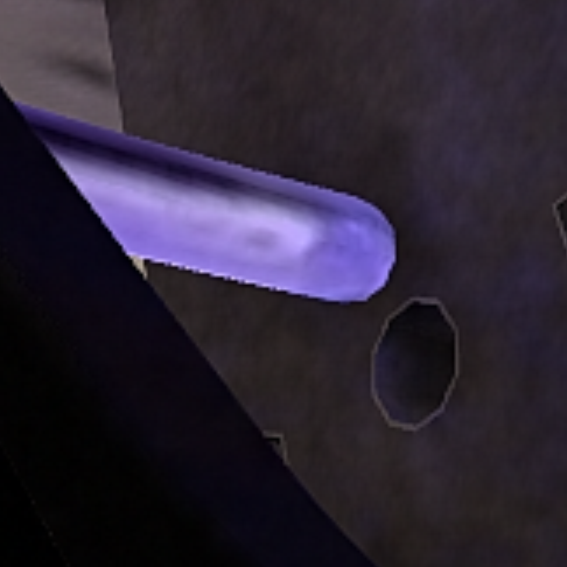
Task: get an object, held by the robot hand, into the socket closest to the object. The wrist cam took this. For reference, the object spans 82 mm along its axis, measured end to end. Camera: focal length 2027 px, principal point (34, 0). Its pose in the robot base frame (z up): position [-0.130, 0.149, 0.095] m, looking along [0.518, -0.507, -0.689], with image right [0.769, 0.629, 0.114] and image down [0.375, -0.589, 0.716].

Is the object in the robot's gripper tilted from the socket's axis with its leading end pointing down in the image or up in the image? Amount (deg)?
1 degree up
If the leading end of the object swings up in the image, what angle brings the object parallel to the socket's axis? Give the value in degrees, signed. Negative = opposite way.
-1
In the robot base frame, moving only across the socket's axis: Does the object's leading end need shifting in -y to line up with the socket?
Yes
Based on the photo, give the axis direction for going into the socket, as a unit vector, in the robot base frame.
[0.99, 0.13, 0.00]
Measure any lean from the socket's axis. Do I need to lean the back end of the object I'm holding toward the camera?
No.
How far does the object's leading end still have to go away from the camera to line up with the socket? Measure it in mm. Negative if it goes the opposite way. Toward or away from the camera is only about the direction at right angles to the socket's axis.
0.6
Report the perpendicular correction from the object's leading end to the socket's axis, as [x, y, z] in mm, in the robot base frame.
[0.6, -4.4, 3.7]
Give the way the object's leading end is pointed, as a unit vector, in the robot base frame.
[0.99, 0.09, -0.06]
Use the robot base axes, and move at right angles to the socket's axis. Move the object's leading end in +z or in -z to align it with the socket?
+z
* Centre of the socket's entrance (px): (414, 362)
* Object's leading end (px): (370, 257)
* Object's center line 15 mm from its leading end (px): (190, 205)
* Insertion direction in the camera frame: [0.85, 0.29, 0.45]
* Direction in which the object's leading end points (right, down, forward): [0.81, 0.27, 0.51]
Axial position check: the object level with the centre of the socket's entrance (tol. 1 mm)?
No
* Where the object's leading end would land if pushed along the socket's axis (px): (442, 279)
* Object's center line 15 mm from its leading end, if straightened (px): (180, 198)
